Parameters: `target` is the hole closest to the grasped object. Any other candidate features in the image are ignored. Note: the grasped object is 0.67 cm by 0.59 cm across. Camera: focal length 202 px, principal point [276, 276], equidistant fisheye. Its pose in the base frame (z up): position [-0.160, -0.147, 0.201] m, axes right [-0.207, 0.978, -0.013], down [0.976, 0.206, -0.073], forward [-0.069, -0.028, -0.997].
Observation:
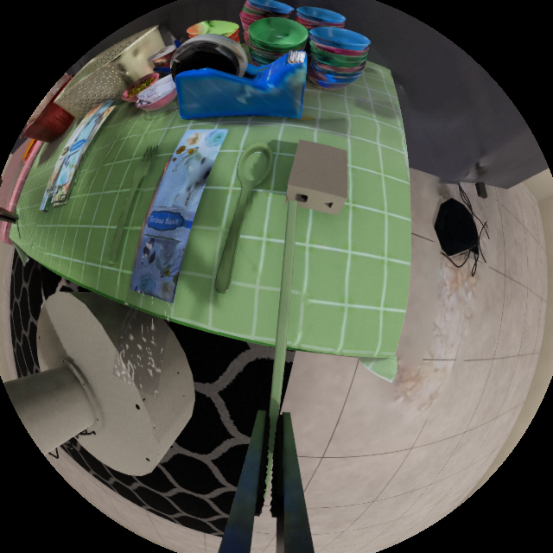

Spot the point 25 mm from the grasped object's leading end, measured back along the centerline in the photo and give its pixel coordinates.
[290, 230]
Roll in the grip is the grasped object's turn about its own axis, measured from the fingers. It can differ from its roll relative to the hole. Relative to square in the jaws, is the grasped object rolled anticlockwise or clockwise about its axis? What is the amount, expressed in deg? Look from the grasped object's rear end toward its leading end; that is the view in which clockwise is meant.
Unclear from this view: somewhere between 17.0° clockwise and 24.0° anticlockwise. A closer look or another angle would help.
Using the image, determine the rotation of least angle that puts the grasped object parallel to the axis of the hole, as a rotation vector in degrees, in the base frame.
[1, 4, -6]
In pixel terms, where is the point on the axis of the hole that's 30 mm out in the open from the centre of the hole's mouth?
[294, 231]
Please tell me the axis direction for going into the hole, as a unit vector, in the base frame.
[-0.97, 0.00, -0.23]
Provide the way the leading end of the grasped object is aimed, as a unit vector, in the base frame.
[-0.95, -0.11, -0.30]
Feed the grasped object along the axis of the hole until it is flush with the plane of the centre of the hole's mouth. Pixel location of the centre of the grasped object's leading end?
[294, 193]
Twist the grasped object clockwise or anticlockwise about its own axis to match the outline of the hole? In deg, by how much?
Can't tell exactly from this view: somewhere between 18.0° clockwise and 23.0° anticlockwise. I'd look again from closer, or from another side.
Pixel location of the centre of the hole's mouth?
[301, 198]
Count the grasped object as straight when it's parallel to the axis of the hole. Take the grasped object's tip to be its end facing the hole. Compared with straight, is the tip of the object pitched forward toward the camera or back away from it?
The tip is pitched back away from the camera.
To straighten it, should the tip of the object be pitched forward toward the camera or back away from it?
The tip should be pitched forward toward the camera.
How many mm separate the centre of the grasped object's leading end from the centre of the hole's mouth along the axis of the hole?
8 mm
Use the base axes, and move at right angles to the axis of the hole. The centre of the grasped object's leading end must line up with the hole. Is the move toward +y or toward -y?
+y
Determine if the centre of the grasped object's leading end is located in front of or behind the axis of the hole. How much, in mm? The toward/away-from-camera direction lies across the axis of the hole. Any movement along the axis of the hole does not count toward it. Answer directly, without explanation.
3 mm in front
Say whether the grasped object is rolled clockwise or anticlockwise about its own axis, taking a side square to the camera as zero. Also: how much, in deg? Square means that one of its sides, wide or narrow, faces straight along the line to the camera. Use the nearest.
Unclear from this view: probably between 18.0° clockwise and 23.0° anticlockwise. A closer look or another angle would help.
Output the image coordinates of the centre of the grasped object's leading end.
[292, 202]
